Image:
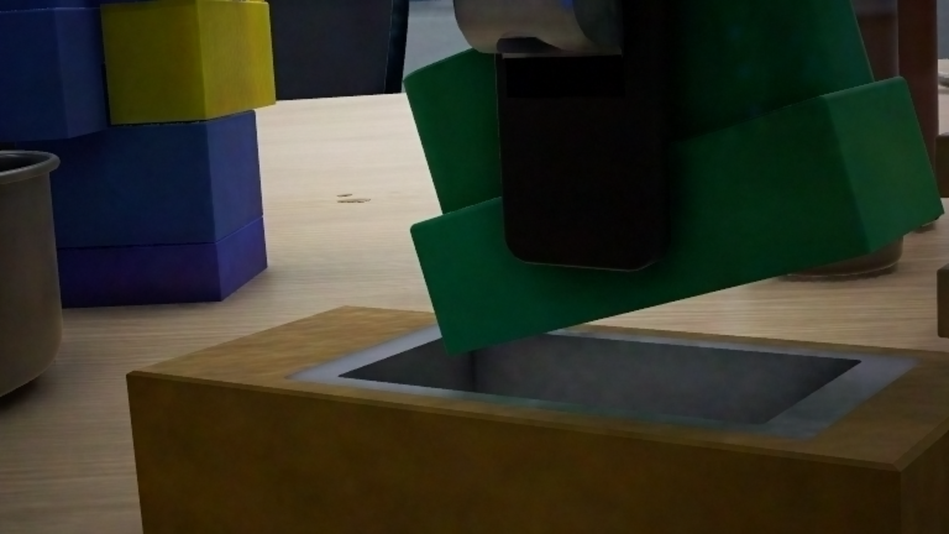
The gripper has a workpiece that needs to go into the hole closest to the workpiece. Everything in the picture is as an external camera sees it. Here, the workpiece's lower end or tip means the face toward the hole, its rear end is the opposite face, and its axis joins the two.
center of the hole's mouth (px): [592, 368]
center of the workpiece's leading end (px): [689, 286]
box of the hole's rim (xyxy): [334, 327, 863, 425]
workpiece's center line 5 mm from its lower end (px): [678, 251]
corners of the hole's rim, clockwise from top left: [334, 376], [468, 327], [863, 360], [762, 425]
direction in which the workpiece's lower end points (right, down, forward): [0.29, 0.96, 0.02]
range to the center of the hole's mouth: 20.3 cm
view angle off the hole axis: 76 degrees
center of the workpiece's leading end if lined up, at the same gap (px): [588, 291]
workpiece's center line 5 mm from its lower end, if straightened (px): [687, 250]
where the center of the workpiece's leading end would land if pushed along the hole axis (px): [692, 364]
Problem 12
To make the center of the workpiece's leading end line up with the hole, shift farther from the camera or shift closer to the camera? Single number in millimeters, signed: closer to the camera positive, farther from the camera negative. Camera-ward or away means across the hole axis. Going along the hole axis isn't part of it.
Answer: 0.0
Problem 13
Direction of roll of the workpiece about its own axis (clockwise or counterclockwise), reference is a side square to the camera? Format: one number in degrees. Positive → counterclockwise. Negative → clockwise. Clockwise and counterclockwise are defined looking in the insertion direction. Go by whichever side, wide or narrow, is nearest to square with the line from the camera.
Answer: -27
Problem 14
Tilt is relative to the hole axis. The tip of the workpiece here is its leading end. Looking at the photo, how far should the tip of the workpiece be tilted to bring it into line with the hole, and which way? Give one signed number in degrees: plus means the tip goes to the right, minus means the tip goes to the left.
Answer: -14°
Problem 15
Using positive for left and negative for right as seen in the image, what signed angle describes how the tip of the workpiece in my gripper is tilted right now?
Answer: -14°
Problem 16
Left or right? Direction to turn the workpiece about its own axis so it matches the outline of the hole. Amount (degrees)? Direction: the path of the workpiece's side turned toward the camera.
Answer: left, 1 degree
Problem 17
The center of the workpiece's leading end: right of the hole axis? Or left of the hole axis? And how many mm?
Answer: right, 13.6 mm
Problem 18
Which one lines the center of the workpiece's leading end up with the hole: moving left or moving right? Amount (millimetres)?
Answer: left, 13.6 mm
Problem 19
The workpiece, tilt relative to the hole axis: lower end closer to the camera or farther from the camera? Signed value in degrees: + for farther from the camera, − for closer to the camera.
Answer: -7
